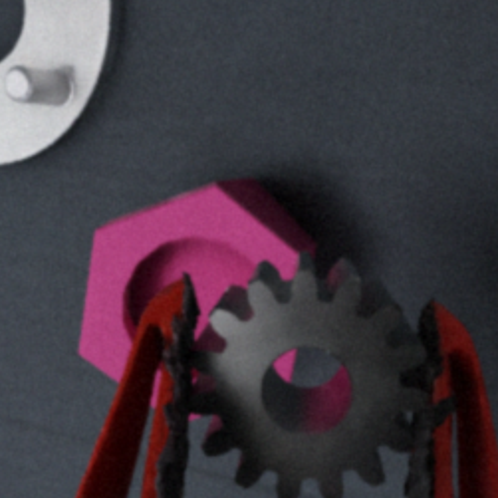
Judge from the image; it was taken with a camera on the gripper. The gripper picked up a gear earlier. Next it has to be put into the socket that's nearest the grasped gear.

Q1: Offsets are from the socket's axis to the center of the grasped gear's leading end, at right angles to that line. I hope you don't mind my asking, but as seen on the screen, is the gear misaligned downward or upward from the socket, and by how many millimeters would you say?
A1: Upward, 8.1 mm
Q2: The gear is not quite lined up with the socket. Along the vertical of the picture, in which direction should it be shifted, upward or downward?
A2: Downward
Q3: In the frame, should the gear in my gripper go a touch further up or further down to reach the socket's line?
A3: down
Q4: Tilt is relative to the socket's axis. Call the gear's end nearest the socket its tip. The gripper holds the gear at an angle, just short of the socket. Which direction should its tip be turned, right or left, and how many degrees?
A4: Left, 9 degrees
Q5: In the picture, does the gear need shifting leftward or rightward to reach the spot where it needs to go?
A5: It needs shifting leftward.
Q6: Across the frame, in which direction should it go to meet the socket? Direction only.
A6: left
